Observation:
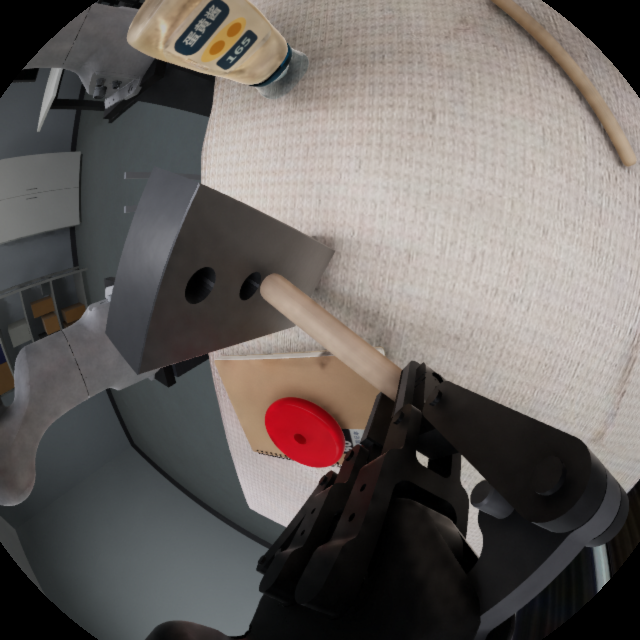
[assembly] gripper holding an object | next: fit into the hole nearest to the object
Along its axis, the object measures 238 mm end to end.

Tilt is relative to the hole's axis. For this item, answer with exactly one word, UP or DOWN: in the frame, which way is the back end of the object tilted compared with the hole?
DOWN

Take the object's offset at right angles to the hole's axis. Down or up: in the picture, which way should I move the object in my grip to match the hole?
down

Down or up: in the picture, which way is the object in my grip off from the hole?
up

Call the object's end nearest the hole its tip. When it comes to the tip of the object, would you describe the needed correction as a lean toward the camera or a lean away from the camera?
Away

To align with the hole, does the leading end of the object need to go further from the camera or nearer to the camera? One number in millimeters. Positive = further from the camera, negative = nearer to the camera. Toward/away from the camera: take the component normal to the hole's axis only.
-6

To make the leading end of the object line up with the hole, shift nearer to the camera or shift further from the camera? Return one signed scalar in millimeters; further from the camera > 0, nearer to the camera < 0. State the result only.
-6

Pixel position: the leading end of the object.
(266, 281)

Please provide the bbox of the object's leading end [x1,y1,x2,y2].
[257, 271, 274, 291]

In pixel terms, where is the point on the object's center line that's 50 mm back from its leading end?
(343, 340)

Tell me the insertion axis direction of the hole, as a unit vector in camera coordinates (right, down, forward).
[-0.83, -0.52, 0.22]

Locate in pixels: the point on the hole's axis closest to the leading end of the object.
(254, 289)

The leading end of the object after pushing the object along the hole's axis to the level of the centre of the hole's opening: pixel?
(261, 279)
